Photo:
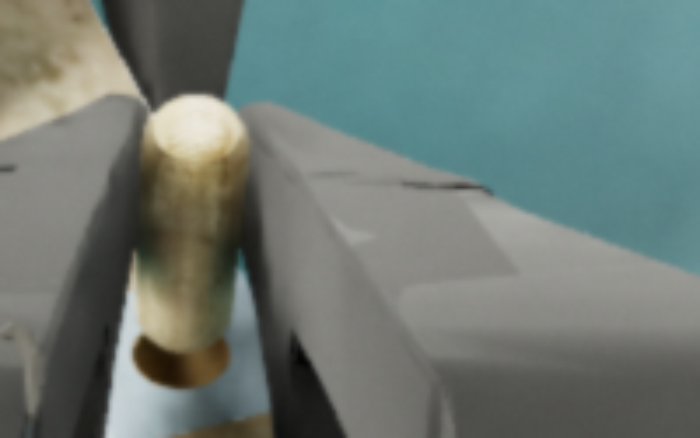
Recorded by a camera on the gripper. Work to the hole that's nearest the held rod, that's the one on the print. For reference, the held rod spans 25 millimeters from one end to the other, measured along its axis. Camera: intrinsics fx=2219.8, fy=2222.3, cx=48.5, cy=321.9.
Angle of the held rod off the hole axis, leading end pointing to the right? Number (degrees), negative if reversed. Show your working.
Leading end at [182, 320]
20 mm back along its center line: [193, 169]
If it were straight, that would be at [184, 129]
The difference has a component of 9.4 px to the right
At about 13.28 px/mm, that's 9.4 / 13.28 = 0.7 mm
Its back end leans asin(0.7 / 20) = 2° that way, so its leading end points to the left
Answer: -2
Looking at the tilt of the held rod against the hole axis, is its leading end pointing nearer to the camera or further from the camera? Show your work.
If it were straight, the held rod would be seen about 47° from end-on
It's seen about 35° from end-on
Its back end leans 47 - 35 = 12° nearer to the camera, so its leading end points further from the camera
Answer: Further
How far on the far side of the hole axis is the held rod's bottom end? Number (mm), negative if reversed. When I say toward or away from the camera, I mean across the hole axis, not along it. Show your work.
Leading end at [182, 320], hole at [180, 354]
Gap along the axis ≈ 1.8 mm
Pushed straight in, it lands at [182, 336]
Its miss has a component of 17.7 px further from the camera
Scale that way ≈ 8.44 px/mm
Offset = 17.7 / 8.44 = 2.1 mm
Answer: 2.1
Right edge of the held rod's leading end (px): [231, 322]
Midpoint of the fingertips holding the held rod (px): [194, 126]
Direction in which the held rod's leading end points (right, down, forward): [0.01, 0.57, 0.82]
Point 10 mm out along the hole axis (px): [181, 263]
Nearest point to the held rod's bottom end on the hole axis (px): [180, 338]
